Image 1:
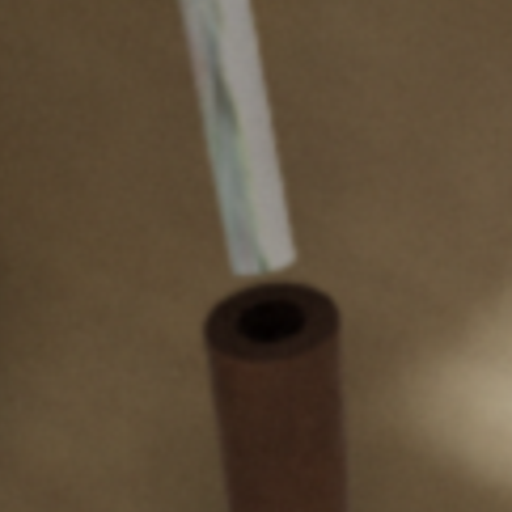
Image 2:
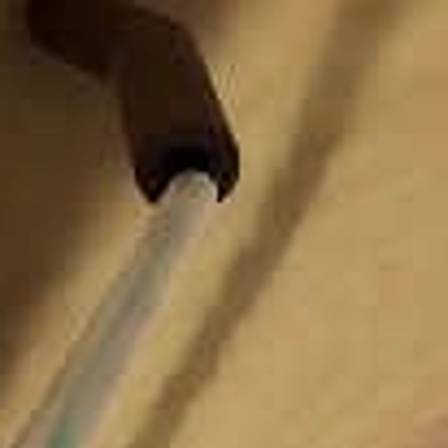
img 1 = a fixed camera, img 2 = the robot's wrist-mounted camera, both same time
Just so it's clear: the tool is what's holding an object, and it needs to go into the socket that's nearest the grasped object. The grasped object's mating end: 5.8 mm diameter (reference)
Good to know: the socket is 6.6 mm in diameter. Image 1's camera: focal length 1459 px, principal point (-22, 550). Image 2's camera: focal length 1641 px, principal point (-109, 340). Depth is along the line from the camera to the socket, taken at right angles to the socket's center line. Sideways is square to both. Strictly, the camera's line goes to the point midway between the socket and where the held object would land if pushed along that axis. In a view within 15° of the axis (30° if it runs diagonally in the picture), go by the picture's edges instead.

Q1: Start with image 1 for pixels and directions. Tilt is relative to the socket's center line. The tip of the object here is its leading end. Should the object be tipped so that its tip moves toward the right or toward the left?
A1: Its tip should move toward the left.
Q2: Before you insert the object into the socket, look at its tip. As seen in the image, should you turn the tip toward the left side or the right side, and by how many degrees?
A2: The left side, 5 degrees
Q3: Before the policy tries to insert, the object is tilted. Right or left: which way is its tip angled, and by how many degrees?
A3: Right, 5 degrees
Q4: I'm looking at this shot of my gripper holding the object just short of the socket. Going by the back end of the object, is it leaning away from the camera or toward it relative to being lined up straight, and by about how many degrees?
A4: Away from the camera, 19°
